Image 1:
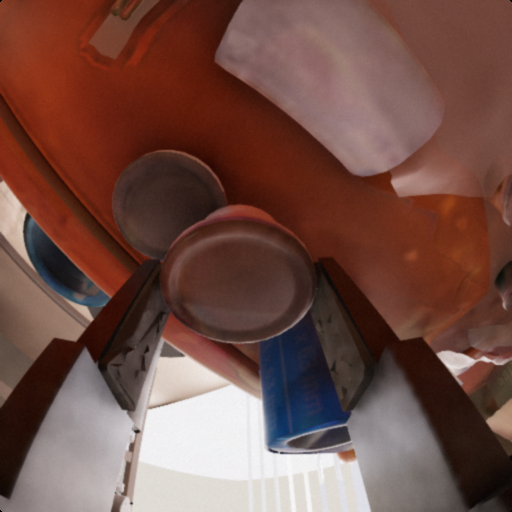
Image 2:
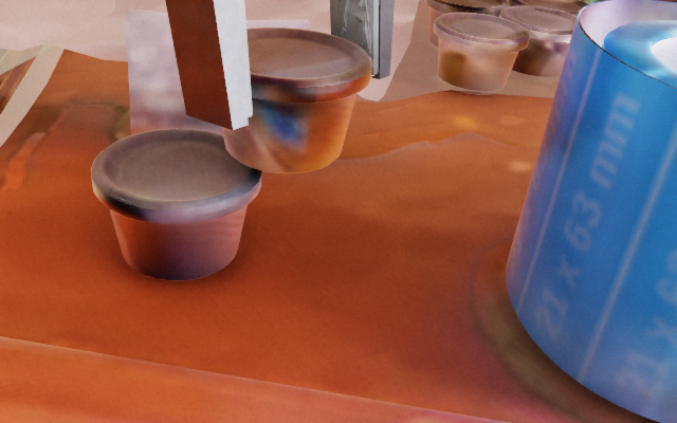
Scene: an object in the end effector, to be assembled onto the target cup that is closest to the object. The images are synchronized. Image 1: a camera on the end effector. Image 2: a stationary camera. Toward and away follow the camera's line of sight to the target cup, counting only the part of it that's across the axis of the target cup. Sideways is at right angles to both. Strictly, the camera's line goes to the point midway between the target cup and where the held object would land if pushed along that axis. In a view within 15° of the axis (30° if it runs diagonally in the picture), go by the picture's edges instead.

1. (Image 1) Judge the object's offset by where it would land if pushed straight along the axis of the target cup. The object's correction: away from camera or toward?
Toward the camera.
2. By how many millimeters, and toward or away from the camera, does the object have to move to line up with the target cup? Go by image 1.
2.0 mm toward the camera.
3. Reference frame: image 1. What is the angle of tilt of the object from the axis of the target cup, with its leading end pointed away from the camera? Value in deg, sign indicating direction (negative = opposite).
1
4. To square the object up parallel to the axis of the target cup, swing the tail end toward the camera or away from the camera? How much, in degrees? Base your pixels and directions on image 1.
away, 1 degree
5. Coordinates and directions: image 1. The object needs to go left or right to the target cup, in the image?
Left
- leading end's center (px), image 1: x=239, y=245
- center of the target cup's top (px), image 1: x=165, y=213
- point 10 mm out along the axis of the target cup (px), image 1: x=155, y=227
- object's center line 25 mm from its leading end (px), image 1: x=237, y=294
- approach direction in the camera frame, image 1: [-0.04, -0.55, 0.83]
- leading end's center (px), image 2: x=283, y=148
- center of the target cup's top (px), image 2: x=178, y=163
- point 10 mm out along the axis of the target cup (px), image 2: x=177, y=126
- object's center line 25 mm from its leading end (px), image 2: x=288, y=54
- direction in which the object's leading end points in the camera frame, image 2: [-0.08, 0.85, 0.52]
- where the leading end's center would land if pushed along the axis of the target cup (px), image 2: x=283, y=152
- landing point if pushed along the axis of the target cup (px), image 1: x=239, y=243
